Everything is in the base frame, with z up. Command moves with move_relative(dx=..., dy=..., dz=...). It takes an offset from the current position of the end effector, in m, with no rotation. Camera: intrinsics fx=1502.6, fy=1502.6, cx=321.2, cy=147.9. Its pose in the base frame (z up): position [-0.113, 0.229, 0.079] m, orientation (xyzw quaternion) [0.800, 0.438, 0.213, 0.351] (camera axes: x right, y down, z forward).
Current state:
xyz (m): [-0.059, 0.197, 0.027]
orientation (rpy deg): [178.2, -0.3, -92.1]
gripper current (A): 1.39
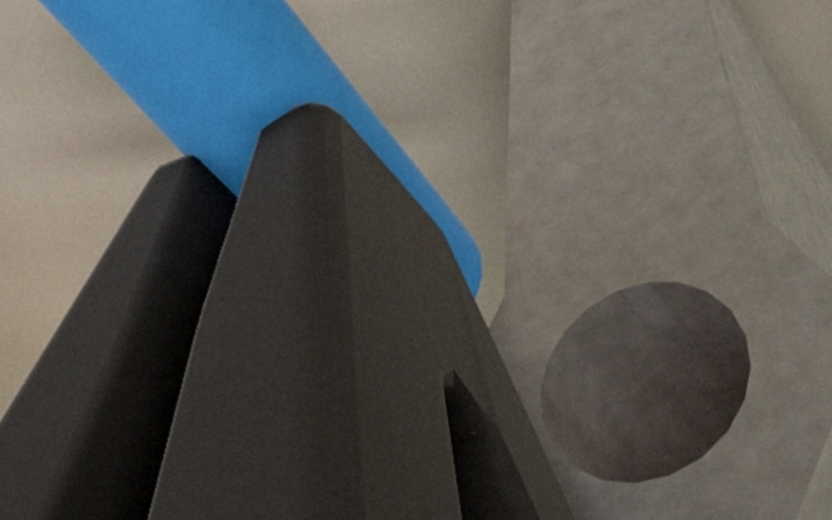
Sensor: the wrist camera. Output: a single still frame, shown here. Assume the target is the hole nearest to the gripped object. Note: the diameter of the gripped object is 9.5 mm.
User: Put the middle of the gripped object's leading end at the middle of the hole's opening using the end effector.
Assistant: move_relative(dx=0.009, dy=0.010, dz=0.005)
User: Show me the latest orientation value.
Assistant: [178.2, -0.3, -92.1]
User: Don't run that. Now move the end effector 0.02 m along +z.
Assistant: move_relative(dx=0.000, dy=0.000, dz=0.020)
